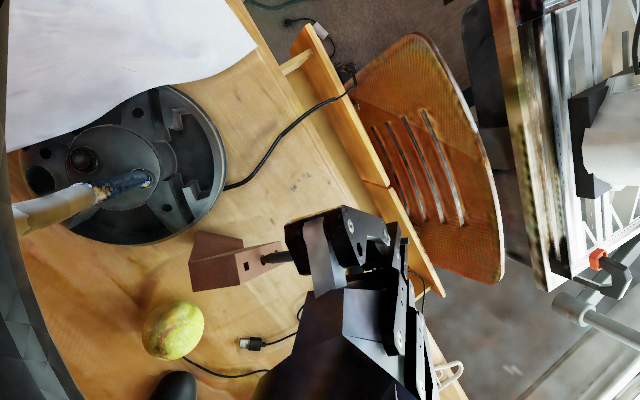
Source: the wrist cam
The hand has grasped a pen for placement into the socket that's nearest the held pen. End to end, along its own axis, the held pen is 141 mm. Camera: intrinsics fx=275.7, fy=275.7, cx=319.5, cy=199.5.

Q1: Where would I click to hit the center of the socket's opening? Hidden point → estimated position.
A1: (263, 260)
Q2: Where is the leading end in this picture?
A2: (262, 259)
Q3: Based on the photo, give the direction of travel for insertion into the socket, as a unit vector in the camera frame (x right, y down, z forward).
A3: [-0.93, 0.22, 0.29]
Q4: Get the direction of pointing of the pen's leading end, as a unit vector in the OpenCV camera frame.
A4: [-0.83, 0.21, 0.52]
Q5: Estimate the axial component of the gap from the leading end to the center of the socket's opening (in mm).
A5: 1.1 mm
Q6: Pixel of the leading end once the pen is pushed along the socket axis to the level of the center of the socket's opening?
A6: (261, 259)
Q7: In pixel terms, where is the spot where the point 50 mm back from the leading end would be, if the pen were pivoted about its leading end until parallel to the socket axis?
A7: (310, 250)
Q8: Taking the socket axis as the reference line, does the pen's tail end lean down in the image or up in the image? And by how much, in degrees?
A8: Down, 2°
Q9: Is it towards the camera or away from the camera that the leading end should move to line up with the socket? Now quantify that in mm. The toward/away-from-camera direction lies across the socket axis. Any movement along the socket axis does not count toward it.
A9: Away, 3.5 mm
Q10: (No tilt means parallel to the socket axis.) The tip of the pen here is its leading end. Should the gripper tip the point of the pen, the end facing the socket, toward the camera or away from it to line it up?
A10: Toward the camera
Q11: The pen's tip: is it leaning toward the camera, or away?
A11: away
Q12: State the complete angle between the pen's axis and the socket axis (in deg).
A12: 14°
